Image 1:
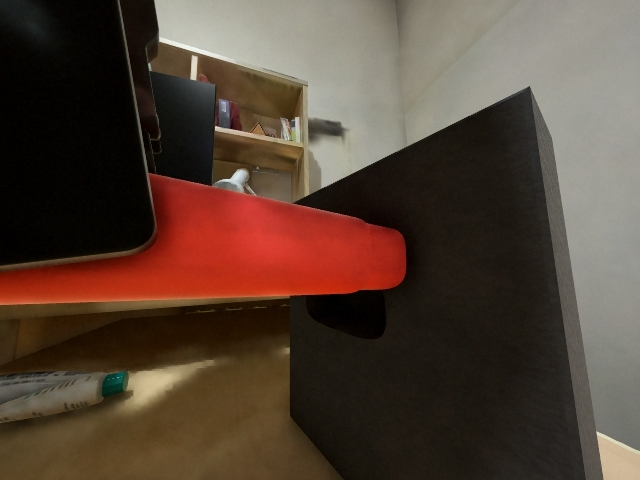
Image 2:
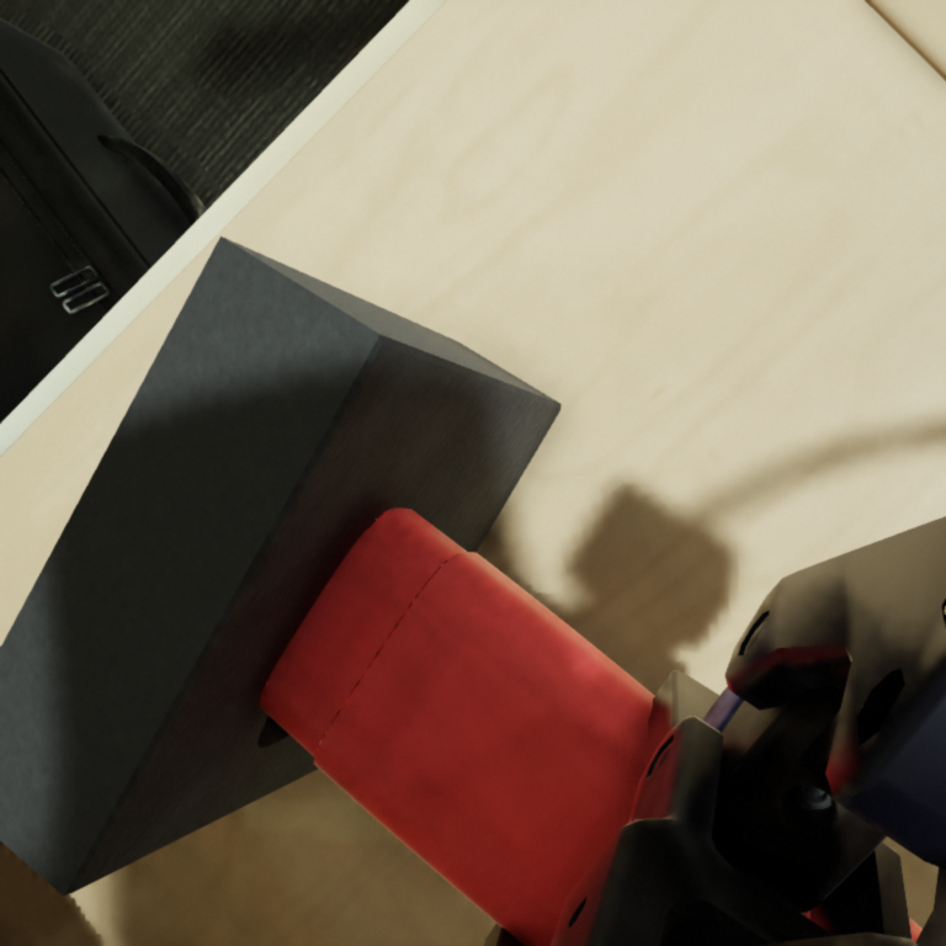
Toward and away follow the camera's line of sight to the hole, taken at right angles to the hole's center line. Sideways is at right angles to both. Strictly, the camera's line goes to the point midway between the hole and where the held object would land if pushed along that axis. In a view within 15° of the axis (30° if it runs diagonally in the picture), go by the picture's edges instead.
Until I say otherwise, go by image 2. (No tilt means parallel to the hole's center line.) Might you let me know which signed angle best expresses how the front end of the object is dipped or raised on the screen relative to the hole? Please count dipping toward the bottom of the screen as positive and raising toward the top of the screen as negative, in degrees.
-4.3°
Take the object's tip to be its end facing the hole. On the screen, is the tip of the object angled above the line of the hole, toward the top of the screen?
Yes
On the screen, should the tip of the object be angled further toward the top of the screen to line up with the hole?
No
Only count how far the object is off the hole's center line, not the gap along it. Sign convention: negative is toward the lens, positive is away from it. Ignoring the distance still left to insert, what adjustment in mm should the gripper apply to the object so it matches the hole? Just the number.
18
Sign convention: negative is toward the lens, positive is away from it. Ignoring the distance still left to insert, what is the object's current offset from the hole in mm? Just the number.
-18
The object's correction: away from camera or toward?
Away from the camera.
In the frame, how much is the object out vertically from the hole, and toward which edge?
6 mm, toward the top edge
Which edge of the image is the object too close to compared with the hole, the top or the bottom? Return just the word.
top
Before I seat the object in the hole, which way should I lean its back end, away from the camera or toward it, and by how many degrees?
Away from the camera, by 2.3 degrees.
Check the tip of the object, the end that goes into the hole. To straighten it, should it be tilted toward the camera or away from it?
Toward the camera
